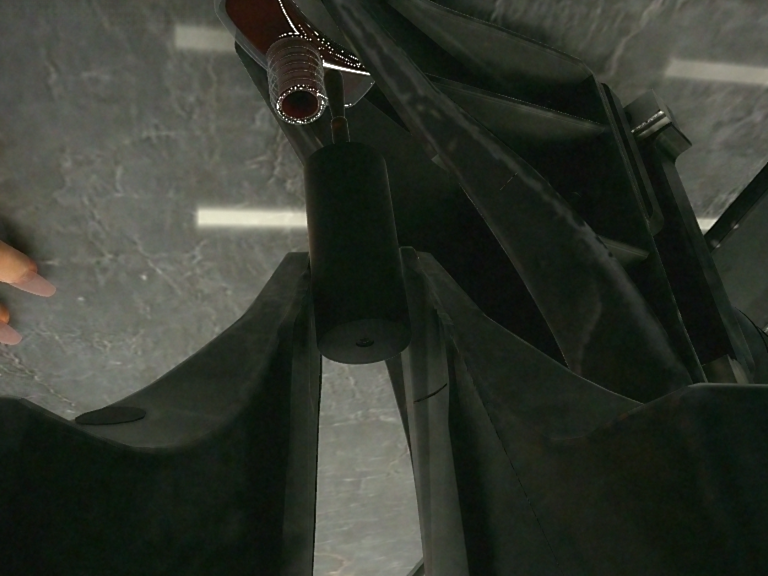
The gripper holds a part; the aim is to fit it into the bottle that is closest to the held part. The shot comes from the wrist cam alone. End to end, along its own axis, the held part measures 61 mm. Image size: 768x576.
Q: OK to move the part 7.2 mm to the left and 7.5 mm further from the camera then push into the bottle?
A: Yes. It's already straight, so go ahead.
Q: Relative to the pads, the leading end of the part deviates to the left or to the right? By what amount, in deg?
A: 4° left
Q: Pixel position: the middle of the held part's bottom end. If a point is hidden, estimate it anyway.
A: (332, 74)
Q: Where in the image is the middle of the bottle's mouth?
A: (300, 105)
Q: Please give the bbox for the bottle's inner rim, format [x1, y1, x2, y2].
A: [281, 91, 317, 118]
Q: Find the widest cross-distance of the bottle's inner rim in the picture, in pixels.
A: 36
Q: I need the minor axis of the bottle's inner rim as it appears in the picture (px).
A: 27
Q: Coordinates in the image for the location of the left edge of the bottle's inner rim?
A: (282, 106)
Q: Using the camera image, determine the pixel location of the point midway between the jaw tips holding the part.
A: (357, 244)
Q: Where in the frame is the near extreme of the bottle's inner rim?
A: (298, 91)
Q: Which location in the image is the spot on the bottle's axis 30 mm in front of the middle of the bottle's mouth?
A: (311, 218)
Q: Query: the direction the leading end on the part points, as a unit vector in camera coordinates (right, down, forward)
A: [-0.11, -0.84, 0.54]
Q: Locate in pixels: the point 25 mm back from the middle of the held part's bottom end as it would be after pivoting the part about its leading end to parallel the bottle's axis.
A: (345, 168)
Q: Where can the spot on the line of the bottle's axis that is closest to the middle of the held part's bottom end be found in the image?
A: (300, 106)
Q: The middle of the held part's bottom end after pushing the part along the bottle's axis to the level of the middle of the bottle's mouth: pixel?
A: (332, 73)
